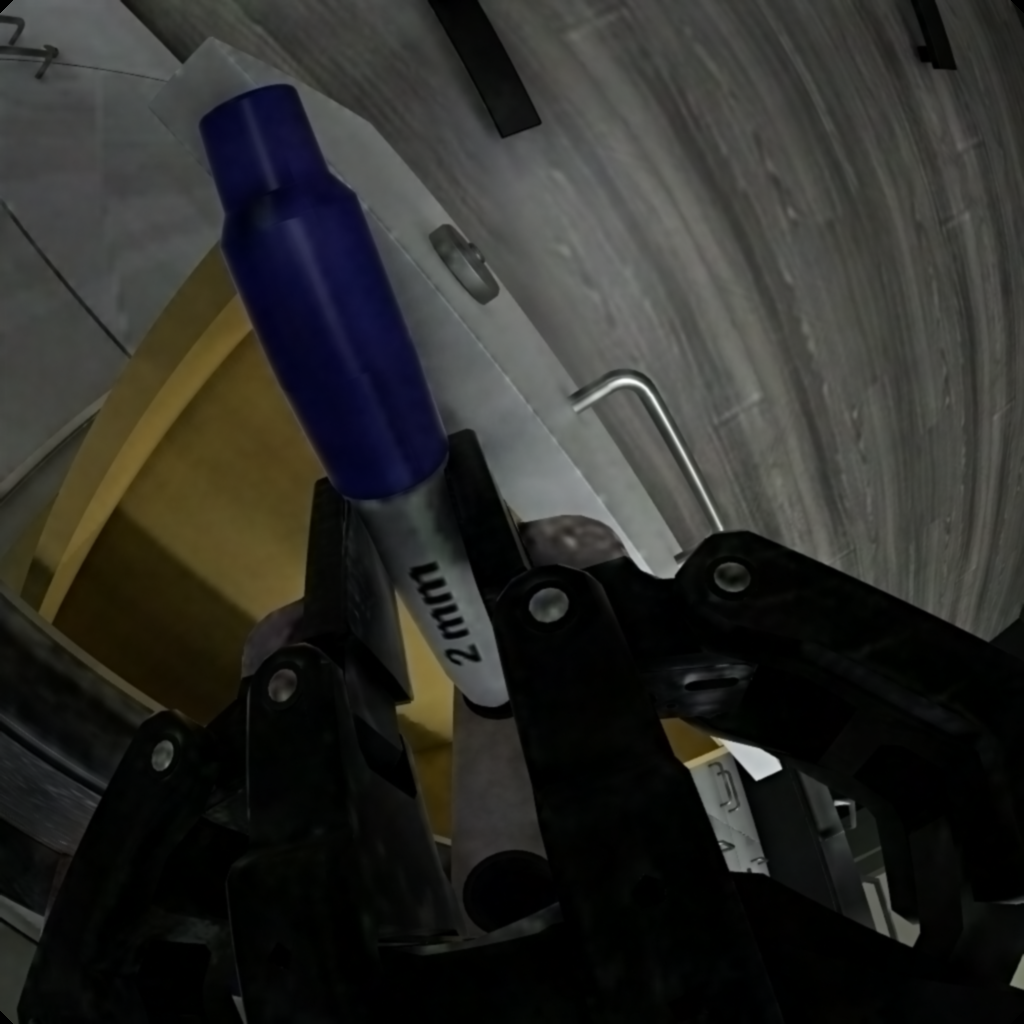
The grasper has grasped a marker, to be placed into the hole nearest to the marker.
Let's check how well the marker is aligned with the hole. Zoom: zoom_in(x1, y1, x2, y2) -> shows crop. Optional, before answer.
zoom_in(340, 540, 660, 860)
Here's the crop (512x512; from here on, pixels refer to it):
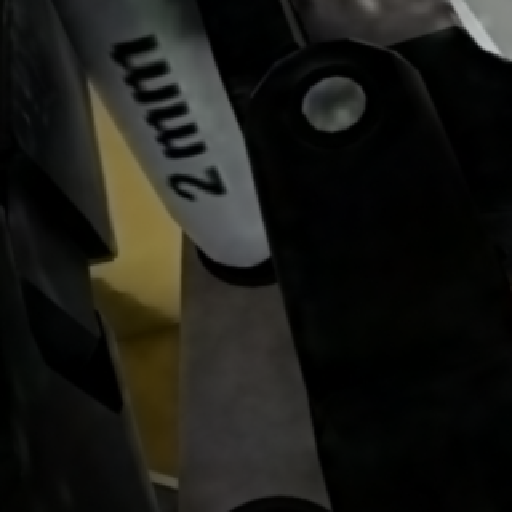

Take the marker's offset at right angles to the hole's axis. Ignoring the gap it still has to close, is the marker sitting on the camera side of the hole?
Yes

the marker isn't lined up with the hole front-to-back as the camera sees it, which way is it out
forward, toward the camera

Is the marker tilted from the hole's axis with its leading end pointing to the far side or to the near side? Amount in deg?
far side, 6 degrees
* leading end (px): (248, 242)
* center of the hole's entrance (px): (258, 233)
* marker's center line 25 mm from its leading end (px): (212, 172)
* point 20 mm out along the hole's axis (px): (234, 174)

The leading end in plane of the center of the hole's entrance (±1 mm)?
no
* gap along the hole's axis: 11 mm
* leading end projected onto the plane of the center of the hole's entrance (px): (261, 272)
